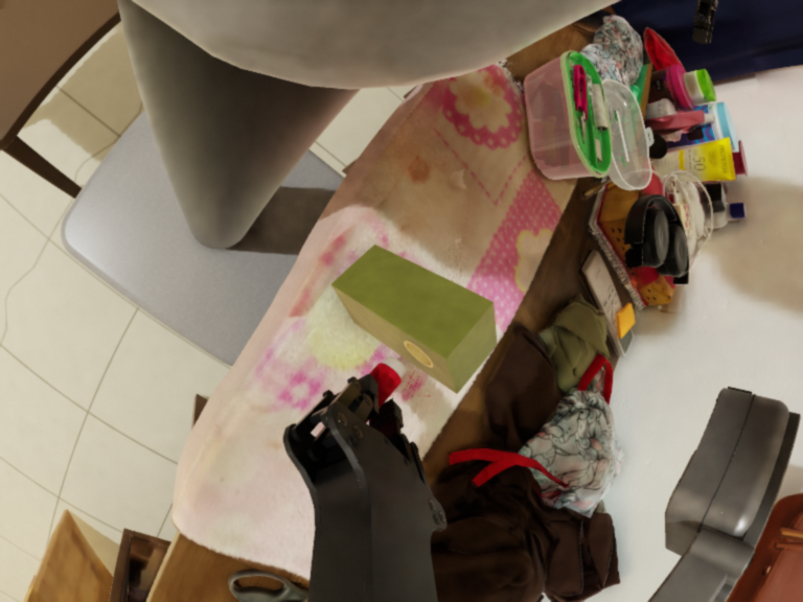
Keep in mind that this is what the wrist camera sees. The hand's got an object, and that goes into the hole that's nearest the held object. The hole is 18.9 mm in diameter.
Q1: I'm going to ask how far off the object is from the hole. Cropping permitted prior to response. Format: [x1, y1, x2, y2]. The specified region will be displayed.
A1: [360, 280, 470, 390]
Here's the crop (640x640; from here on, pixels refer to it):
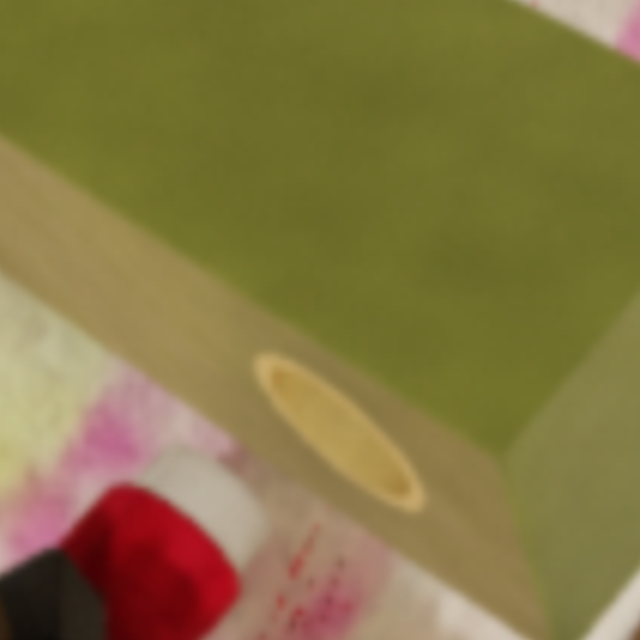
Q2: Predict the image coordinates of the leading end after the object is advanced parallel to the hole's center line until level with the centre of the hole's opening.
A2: x=282, y=420
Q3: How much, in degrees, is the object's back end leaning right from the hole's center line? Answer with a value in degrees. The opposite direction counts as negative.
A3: 2
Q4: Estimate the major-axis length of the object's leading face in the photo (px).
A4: 137
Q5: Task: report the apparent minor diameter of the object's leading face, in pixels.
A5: 48
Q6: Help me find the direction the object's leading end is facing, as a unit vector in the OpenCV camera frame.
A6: [0.61, -0.64, 0.47]
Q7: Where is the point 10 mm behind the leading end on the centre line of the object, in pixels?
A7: x=159, y=559
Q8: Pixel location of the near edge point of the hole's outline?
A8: x=357, y=415
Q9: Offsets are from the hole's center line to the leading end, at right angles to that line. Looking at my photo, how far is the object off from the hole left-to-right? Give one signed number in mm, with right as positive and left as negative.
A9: -5.2 mm
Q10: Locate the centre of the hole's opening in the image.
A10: x=339, y=433
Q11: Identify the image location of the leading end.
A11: x=218, y=491
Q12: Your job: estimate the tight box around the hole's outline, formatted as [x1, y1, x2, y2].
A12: [269, 367, 410, 497]
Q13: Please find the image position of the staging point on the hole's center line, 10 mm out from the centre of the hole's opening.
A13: x=274, y=504
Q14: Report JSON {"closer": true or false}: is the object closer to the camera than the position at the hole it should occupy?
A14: {"closer": false}
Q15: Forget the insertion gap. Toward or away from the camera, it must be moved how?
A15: Toward the camera
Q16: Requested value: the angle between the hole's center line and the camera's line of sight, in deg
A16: 75
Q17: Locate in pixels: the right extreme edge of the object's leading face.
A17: x=270, y=536
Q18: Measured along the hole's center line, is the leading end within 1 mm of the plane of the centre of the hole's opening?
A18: No
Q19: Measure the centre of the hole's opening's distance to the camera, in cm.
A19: 21.6 cm
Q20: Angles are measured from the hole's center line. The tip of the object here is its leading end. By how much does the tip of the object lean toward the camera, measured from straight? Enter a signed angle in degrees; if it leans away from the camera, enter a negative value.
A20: -9°
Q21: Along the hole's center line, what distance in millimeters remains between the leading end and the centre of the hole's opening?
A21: 10.5 mm
